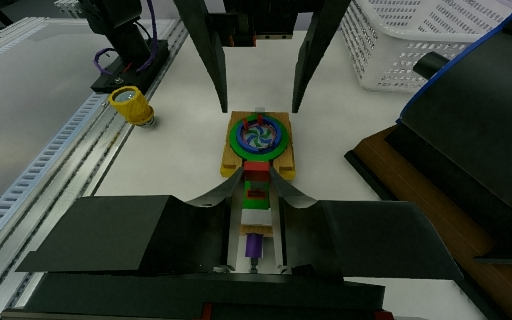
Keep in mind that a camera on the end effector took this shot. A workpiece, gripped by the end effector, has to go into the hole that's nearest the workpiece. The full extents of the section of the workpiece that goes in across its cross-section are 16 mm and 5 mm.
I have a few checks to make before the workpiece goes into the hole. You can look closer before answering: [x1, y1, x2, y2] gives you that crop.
[190, 130, 290, 230]
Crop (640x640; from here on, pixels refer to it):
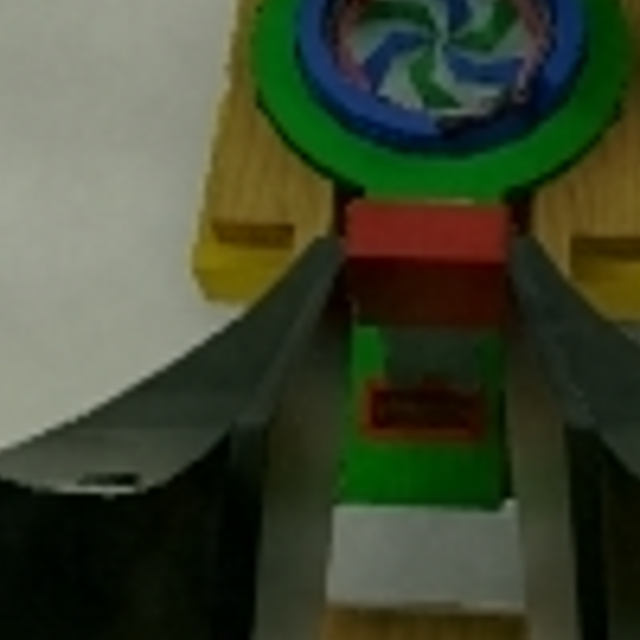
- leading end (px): [434, 385]
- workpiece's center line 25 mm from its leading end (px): [431, 320]
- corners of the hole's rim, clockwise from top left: [376, 390], [473, 394], [472, 429], [374, 425]
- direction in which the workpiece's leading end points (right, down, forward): [0.03, 0.56, 0.83]
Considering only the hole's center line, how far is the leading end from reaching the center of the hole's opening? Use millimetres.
Hard to tell at this size: about 3 to 22 mm. A closer look would help.
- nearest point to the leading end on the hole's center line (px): [423, 398]
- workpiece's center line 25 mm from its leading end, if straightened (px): [435, 328]
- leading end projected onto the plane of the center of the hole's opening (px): [434, 397]
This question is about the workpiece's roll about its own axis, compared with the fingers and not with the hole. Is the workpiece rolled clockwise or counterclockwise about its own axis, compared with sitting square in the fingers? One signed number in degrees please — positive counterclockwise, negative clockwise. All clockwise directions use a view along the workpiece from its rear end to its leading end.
-1
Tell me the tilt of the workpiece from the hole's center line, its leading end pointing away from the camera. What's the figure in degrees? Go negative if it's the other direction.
-3
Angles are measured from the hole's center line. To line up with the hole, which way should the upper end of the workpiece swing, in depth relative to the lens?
Toward the lens
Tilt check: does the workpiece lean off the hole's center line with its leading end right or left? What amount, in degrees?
1 degree right
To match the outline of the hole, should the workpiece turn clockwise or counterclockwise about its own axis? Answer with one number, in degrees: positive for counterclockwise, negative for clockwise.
0
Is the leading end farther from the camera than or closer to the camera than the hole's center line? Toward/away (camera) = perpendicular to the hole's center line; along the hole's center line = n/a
farther
